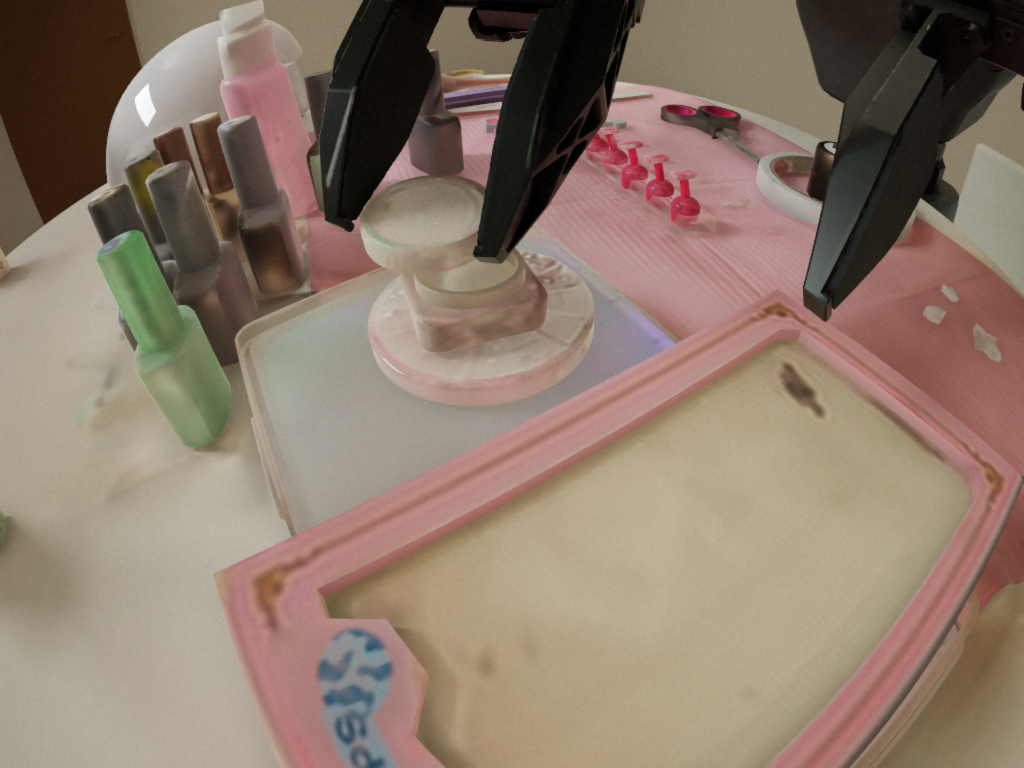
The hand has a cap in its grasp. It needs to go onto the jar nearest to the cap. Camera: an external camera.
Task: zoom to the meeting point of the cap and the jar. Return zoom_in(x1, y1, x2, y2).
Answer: zoom_in(260, 90, 560, 390)
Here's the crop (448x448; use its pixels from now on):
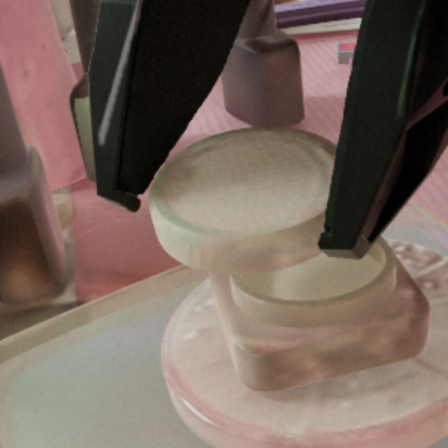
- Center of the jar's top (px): (311, 261)
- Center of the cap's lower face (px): (254, 210)
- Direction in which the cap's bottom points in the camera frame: [0.01, 0.58, 0.81]
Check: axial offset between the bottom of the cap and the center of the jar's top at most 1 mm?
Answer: No
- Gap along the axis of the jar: 8.7 mm
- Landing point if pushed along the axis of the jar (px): (262, 258)
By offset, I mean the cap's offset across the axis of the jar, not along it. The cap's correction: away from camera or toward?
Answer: Toward the camera.
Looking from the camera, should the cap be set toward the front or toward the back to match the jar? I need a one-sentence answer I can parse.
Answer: It should be set toward the front.
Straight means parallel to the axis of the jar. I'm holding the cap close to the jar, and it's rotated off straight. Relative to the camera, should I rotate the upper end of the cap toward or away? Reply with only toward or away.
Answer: away
